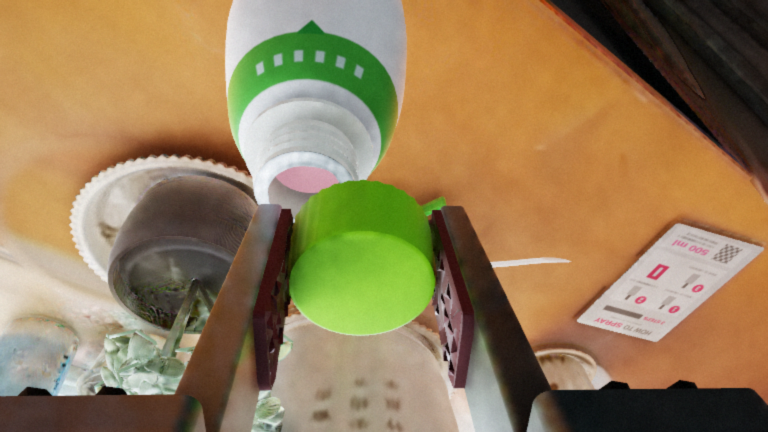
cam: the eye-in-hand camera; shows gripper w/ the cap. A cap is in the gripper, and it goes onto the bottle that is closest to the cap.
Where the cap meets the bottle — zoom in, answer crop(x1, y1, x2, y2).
crop(180, 10, 590, 420)
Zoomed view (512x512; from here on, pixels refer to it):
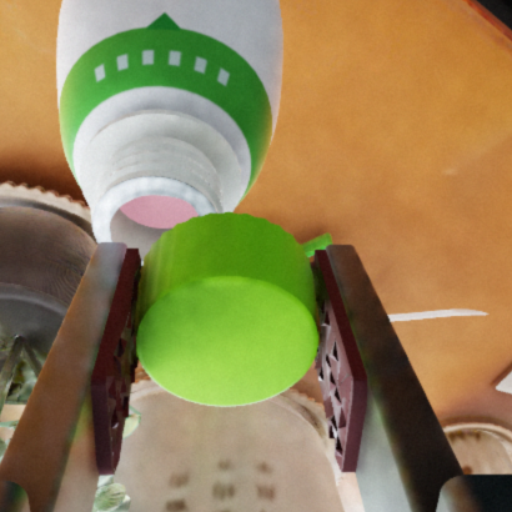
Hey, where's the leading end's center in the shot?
x=226, y=284
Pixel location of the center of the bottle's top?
x=156, y=228
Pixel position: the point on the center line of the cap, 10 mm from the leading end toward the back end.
x=227, y=321
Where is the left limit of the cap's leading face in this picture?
x=138, y=280
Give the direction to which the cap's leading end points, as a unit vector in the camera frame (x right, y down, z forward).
[-0.05, -0.61, 0.79]
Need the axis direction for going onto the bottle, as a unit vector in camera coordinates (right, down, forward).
[-0.04, -0.67, 0.74]
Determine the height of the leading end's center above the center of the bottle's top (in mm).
16
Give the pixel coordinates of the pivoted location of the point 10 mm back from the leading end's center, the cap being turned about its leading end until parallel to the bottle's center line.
x=227, y=324
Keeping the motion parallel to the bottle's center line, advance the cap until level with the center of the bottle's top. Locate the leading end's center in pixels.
x=225, y=228
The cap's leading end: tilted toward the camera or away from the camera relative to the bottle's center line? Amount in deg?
5° away
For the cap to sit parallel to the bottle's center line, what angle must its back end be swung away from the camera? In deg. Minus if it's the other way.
5
